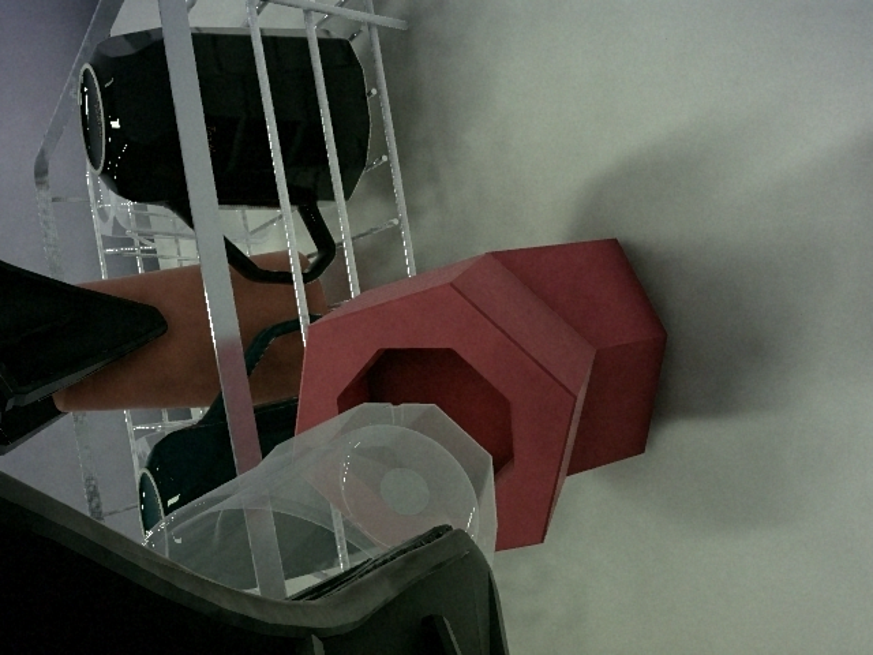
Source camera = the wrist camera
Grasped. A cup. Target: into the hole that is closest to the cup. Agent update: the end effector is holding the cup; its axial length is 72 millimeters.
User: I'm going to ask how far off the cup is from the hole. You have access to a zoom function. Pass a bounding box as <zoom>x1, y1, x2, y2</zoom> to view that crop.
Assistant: <zoom>220, 255, 620, 655</zoom>
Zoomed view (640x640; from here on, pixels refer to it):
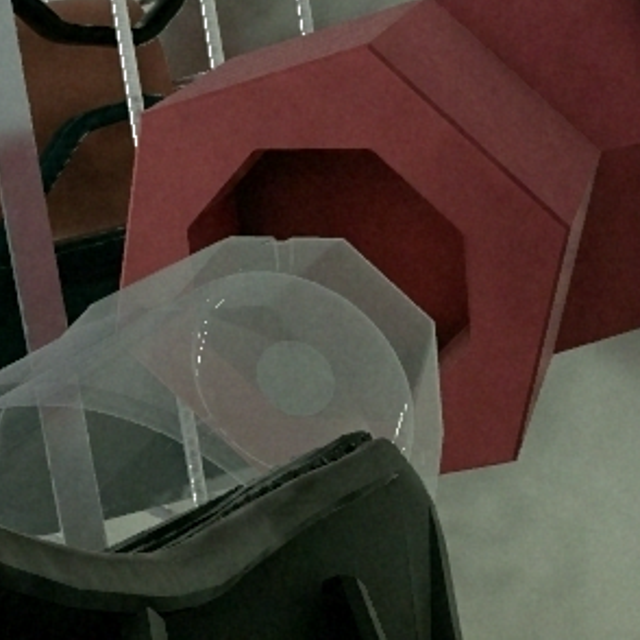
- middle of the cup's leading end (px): (300, 370)
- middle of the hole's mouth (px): (326, 287)
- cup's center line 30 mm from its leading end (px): (231, 467)
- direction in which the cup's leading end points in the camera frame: [0.28, -0.26, 0.92]
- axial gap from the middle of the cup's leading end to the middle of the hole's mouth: 32 mm
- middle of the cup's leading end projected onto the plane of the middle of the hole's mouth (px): (357, 292)
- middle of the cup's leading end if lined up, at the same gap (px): (265, 364)
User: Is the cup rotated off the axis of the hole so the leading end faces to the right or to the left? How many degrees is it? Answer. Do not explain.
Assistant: 0 degrees
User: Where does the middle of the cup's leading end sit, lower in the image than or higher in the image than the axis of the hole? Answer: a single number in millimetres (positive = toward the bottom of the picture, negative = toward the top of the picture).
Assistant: 0
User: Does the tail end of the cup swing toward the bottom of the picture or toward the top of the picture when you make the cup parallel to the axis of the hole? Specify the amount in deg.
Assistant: 0 degrees
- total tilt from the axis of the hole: 1 degree
